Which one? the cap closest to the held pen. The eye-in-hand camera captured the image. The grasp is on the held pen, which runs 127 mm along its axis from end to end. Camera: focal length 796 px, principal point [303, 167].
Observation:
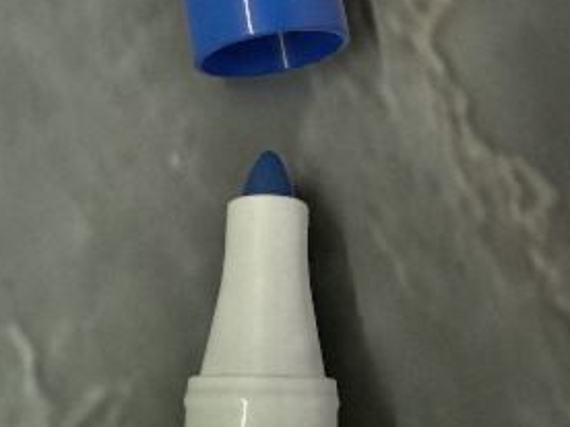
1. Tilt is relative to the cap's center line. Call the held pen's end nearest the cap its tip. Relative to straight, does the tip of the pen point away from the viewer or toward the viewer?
away
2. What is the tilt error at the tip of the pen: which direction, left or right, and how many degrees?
Right, 11°
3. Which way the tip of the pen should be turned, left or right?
It should be turned to the left.
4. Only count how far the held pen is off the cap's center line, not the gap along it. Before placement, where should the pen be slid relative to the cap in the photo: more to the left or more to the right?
It should be slid more to the right.
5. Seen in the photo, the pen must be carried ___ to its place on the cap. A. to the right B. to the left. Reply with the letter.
A
